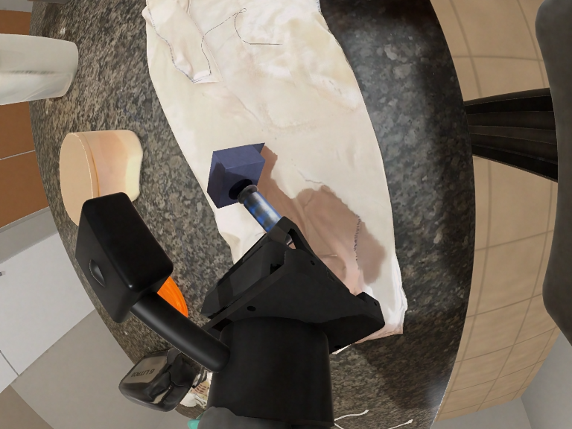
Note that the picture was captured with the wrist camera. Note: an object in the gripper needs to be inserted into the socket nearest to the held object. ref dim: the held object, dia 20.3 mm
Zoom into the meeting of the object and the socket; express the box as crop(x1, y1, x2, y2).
crop(200, 160, 300, 260)
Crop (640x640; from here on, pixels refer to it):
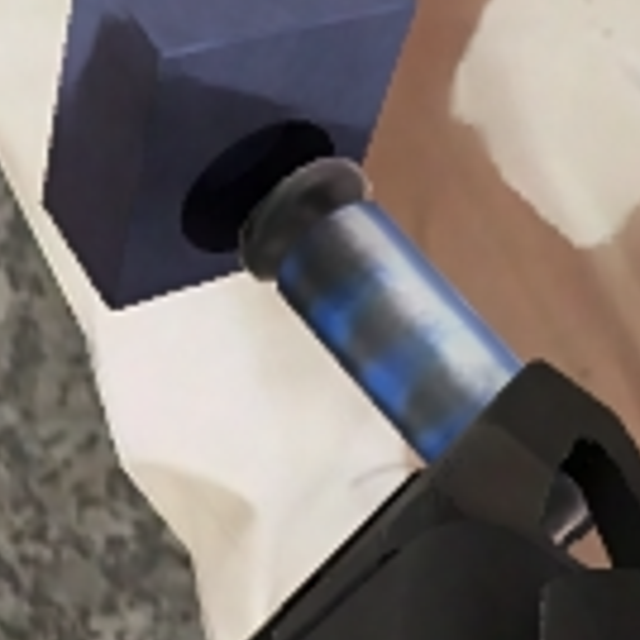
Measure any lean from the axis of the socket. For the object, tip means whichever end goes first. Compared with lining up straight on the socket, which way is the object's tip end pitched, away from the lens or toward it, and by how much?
Toward the lens, 9°
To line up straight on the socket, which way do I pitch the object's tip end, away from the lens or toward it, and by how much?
Away from the lens, 9°
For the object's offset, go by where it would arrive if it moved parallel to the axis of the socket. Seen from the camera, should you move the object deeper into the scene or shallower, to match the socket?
Shallower
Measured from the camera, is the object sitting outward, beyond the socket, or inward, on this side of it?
Outward
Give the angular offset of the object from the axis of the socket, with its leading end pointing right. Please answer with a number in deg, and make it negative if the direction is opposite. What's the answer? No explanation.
-4
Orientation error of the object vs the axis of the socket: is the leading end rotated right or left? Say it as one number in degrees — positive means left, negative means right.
4
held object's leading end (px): [293, 209]
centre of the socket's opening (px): [258, 188]
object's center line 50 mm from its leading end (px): [534, 482]
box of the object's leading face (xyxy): [233, 153, 352, 262]
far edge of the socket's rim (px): [286, 225]
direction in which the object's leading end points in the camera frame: [-0.66, -0.72, 0.23]
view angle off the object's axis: 67°
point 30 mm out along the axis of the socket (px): [376, 345]
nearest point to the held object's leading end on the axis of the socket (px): [276, 212]
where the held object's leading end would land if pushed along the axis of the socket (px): [276, 185]
